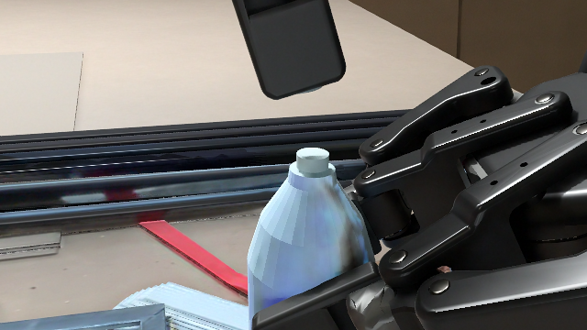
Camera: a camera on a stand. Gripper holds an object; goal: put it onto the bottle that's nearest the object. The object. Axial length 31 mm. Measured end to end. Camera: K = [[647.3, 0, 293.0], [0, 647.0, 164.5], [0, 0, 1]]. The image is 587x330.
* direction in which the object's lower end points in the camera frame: [0.11, 0.92, 0.37]
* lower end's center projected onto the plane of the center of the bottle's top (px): (297, 152)
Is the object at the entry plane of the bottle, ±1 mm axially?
no
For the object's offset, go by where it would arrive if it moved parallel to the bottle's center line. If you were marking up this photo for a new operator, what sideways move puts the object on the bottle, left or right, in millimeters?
Right, 4.4 mm
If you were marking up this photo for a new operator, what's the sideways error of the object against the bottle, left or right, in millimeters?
Left, 4.4 mm
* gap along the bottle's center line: 18.5 mm
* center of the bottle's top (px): (312, 153)
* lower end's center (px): (298, 87)
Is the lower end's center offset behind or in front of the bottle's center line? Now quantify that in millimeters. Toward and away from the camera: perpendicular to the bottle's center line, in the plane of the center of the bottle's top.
0.6 mm behind
